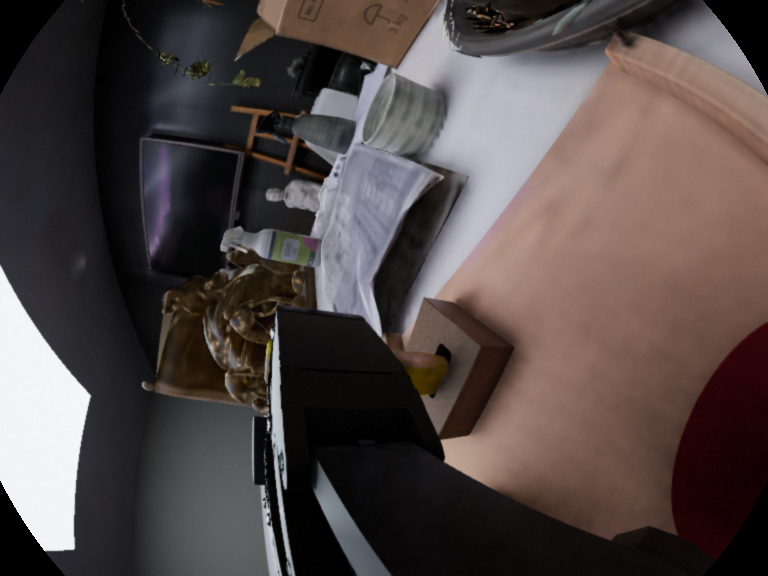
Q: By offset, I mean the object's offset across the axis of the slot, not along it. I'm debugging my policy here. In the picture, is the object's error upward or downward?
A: Downward
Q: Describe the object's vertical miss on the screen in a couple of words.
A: Too far down
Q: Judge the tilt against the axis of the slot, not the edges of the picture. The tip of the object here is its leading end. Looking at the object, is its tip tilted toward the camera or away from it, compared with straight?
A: toward
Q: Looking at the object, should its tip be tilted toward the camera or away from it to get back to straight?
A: away
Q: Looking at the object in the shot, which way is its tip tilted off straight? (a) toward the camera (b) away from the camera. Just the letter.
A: a
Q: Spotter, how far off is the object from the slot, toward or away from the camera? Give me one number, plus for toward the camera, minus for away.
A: +5 mm
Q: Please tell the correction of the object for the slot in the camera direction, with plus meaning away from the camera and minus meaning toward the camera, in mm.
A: +5 mm
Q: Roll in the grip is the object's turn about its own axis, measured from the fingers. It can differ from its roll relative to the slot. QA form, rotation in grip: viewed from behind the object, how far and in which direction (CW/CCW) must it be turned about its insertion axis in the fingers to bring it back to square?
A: 14.4° CCW
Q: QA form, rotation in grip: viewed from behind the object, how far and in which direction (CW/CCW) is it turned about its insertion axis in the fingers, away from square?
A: 14.4° CW
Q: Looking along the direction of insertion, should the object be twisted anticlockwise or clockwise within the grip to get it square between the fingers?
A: anticlockwise
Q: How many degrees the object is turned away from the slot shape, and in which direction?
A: 7.1° clockwise
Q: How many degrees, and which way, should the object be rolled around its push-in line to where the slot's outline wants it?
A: 7.1° counterclockwise.
